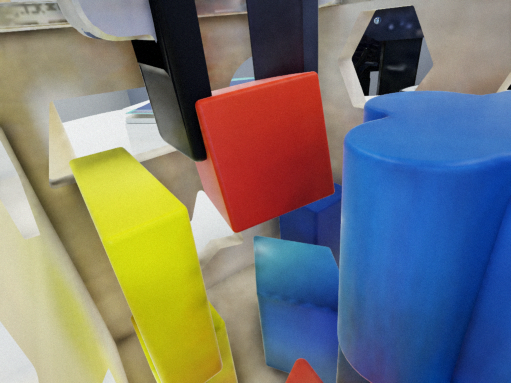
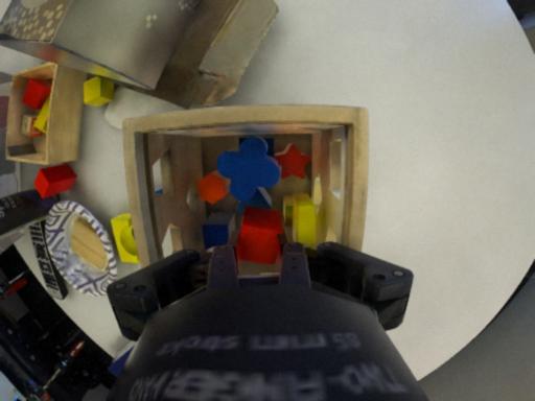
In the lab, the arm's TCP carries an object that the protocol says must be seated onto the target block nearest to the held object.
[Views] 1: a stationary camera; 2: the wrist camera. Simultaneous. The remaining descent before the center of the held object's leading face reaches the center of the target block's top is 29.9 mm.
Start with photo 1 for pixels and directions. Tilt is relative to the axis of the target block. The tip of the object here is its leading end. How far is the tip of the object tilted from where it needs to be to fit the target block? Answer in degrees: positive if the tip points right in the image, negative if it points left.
+7°
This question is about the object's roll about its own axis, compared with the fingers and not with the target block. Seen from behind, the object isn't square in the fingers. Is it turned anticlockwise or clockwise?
clockwise
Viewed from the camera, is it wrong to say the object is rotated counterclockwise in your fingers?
Yes
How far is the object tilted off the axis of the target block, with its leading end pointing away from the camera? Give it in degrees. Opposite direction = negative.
-3
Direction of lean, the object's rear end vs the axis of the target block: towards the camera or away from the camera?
away
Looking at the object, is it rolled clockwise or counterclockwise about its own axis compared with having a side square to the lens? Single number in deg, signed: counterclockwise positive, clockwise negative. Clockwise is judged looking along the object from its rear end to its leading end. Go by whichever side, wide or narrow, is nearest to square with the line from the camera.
19
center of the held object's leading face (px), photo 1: [264, 194]
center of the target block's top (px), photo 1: [294, 267]
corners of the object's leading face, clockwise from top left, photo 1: [204, 194], [283, 165], [336, 194], [235, 236]
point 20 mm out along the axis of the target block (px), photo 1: [292, 219]
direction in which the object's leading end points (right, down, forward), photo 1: [0.20, 0.88, 0.42]
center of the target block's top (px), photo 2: [254, 209]
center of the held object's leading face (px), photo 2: [259, 224]
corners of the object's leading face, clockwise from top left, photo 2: [244, 204], [280, 210], [273, 242], [239, 237]
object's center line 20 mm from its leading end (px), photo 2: [259, 236]
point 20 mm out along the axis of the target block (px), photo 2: [252, 215]
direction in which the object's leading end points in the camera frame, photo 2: [-0.04, -0.35, 0.94]
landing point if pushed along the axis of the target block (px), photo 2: [261, 213]
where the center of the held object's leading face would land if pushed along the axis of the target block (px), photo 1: [270, 268]
